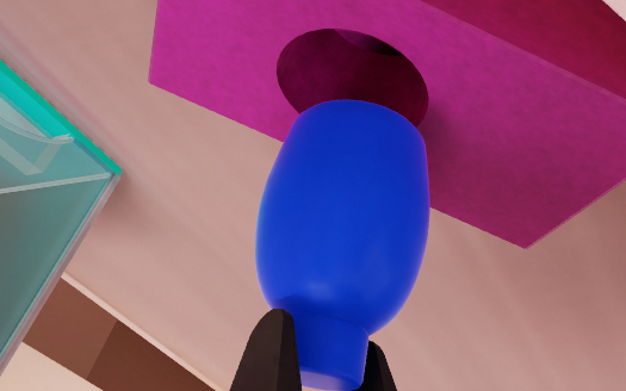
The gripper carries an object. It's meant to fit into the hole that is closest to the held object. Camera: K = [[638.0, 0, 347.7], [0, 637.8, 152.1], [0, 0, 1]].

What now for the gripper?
Swing the object's back end 7 degrees left and 4 degrees to the near side, pivoting on its leading end. Move the object 4 mm left and 2 mm to the near side. Then push it straight in.
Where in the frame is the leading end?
[358, 137]
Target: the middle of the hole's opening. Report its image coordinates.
[350, 90]
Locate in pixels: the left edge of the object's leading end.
[292, 121]
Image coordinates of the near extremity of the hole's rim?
[369, 35]
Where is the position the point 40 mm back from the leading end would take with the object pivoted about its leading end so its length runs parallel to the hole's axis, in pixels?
[282, 358]
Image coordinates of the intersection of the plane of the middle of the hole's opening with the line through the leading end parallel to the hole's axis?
[369, 104]
